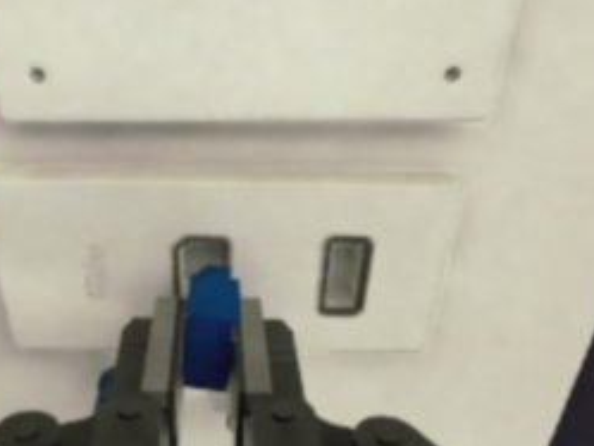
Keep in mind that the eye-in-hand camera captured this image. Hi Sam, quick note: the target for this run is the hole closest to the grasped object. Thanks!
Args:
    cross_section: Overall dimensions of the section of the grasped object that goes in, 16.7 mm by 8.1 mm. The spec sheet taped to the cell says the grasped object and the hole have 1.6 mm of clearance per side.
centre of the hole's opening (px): [201, 276]
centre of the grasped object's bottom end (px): [210, 293]
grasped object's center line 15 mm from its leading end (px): [208, 326]
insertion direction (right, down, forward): [0.03, -0.60, 0.80]
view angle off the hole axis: 30.6 deg
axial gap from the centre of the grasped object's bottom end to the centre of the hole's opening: 4.8 mm
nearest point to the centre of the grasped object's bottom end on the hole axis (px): [200, 285]
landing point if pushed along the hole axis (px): [210, 283]
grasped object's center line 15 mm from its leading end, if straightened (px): [209, 326]
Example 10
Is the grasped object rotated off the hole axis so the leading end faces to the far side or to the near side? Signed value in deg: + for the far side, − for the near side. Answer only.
-0.6
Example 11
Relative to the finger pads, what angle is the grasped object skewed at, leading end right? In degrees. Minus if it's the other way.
1.0
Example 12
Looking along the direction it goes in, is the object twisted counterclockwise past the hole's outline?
No.
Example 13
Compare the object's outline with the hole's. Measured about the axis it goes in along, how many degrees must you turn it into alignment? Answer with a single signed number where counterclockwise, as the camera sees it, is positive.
+8.4 degrees
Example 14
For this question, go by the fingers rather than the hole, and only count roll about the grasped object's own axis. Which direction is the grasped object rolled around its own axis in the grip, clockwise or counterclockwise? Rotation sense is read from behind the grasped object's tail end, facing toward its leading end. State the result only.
clockwise
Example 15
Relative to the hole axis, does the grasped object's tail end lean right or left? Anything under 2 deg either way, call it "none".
none
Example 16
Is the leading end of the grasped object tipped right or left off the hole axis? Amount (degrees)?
0.4 deg right
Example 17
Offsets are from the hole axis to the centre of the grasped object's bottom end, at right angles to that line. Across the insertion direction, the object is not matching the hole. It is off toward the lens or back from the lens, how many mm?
Back from the lens, 2.1 mm.
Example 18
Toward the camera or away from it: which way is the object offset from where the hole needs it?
Away
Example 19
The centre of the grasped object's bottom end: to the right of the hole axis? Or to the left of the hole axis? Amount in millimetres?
2.5 mm right
